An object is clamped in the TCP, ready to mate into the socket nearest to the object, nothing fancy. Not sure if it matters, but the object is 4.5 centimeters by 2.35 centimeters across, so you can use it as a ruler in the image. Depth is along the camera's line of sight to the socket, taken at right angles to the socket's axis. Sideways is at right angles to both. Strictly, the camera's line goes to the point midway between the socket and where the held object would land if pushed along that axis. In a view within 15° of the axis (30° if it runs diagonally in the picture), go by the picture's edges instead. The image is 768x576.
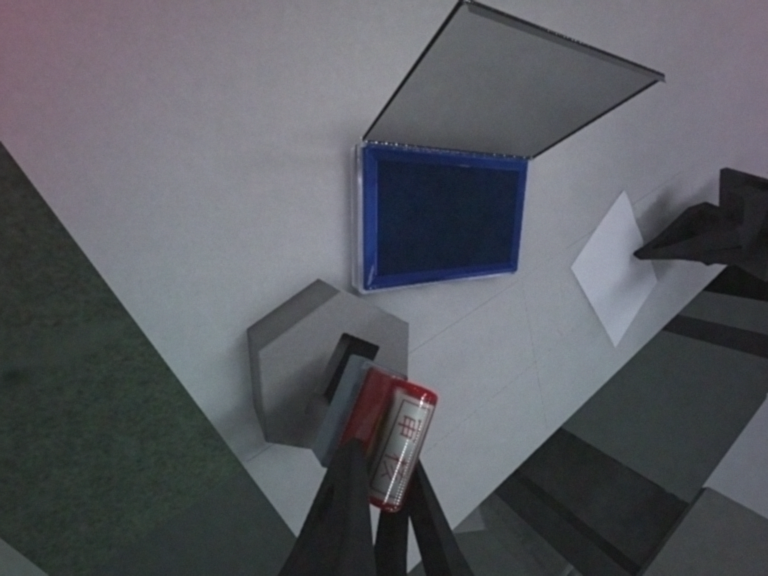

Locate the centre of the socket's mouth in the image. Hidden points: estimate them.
[343, 378]

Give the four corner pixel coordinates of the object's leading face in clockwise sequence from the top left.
[351, 353], [393, 371], [357, 465], [310, 451]

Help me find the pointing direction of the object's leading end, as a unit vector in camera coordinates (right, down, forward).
[-0.40, 0.09, 0.91]

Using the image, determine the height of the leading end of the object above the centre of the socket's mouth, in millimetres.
30.1 mm

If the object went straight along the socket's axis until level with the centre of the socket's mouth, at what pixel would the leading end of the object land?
[330, 380]

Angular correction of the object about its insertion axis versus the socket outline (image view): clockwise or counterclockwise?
counterclockwise

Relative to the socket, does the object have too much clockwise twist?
Yes.

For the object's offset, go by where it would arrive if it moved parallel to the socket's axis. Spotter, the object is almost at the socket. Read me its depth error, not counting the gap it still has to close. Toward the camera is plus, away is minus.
+4.5 mm

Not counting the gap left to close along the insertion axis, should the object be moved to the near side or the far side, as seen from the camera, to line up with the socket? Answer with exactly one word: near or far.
far

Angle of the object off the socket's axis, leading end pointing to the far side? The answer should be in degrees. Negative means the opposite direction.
17

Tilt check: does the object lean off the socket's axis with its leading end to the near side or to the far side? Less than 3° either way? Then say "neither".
Far side

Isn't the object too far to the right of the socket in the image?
No
